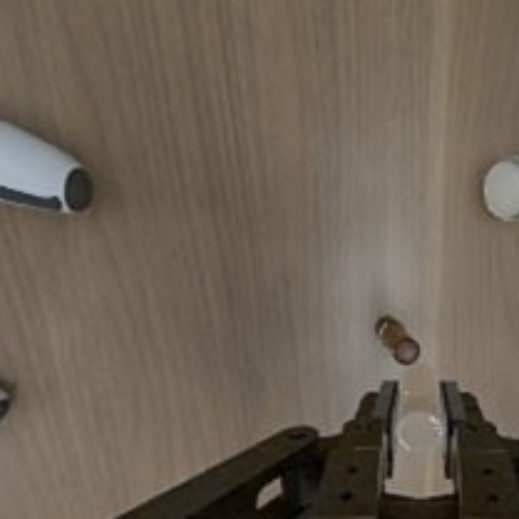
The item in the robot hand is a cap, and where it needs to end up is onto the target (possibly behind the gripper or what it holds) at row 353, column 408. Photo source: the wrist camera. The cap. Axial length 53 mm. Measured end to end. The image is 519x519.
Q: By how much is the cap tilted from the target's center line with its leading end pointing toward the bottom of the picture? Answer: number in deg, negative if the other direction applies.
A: -1
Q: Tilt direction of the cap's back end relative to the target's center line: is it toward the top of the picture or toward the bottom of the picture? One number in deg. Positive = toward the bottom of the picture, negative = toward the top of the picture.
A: 1
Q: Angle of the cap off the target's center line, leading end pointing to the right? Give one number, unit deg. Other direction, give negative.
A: 15
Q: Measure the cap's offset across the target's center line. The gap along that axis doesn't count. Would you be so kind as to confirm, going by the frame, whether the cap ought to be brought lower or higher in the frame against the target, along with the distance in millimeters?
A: Higher, 8 mm
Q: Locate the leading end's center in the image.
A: (418, 379)
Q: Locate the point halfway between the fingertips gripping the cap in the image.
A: (419, 409)
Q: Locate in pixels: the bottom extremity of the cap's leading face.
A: (418, 396)
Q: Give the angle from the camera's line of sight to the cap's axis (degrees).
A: 21
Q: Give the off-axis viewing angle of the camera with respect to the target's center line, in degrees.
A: 21
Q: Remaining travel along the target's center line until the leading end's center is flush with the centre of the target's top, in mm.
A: Hard to tell from this far: about 14 to 35 mm. A closer look would help.
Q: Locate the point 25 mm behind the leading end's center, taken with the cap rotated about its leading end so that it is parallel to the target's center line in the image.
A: (434, 399)
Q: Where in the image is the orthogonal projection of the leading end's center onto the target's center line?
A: (417, 364)
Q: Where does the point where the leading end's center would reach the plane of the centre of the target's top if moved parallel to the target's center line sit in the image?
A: (409, 367)
